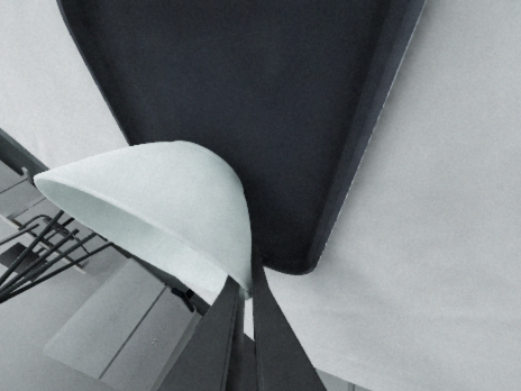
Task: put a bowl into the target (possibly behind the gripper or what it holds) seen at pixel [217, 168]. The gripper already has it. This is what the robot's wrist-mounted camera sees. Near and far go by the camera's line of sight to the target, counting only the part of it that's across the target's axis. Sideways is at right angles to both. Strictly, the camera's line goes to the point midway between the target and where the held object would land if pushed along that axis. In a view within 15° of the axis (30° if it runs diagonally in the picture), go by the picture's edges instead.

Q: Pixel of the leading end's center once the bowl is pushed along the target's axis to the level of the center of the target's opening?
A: [207, 174]
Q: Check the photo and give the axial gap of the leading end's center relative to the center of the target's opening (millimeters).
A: 7 mm
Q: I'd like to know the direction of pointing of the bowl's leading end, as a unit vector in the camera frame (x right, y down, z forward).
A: [0.39, -0.80, 0.45]
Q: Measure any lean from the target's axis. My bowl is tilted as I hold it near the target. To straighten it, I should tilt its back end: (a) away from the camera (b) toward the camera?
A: b
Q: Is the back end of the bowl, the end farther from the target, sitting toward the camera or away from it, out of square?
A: Away from it
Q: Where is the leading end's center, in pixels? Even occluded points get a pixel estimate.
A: [201, 180]
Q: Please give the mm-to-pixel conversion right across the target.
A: 1.6
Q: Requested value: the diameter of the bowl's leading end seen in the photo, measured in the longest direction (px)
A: 95 px
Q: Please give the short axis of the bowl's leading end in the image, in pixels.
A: 49 px
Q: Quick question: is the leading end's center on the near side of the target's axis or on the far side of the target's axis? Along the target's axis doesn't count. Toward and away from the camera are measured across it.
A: far side
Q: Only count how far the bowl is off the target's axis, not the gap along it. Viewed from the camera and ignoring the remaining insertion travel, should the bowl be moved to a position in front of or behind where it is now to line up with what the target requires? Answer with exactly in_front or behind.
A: in_front
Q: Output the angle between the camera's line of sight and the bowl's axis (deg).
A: 59°
